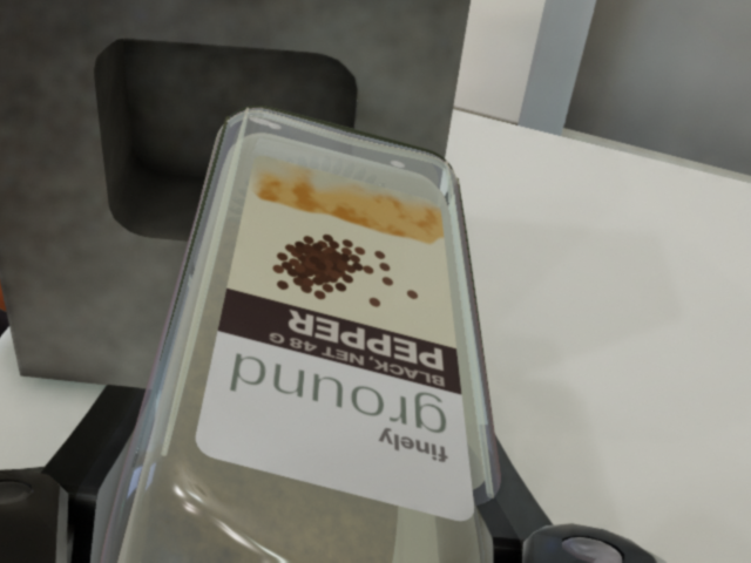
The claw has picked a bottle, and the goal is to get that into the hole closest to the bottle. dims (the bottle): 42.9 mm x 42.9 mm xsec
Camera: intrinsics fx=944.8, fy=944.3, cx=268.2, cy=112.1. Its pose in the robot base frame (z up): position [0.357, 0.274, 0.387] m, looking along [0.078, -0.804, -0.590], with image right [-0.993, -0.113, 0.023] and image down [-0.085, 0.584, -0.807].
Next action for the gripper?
Tilt the bottle's back end 7° away from the viewer, pivoting on its leading end. Roll it 13° anticlockwise, as seen from its back end. Shift the bottle 18.7 mm to the left and 4.2 mm toward the viewer. Then push it straight in.
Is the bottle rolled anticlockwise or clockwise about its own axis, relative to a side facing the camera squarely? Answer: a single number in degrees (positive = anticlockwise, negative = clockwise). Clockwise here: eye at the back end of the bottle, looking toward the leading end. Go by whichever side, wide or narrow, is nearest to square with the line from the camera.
-12
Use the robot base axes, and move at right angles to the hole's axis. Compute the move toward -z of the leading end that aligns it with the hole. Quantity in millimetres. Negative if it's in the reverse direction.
-6.2
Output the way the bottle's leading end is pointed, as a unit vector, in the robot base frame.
[0.01, -0.99, -0.13]
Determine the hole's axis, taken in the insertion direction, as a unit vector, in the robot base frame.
[0.00, -1.00, 0.00]
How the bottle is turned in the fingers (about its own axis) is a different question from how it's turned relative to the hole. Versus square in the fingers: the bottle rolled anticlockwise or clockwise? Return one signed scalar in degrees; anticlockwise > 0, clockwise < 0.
-12
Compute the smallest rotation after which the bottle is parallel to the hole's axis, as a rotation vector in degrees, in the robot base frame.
[-7, 0, -1]
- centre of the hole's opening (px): [225, 153]
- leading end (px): [316, 219]
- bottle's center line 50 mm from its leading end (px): [297, 431]
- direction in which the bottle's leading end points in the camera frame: [0.10, -0.48, 0.87]
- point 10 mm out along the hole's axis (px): [216, 187]
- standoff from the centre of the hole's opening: 9.1 mm
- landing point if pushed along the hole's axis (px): [320, 187]
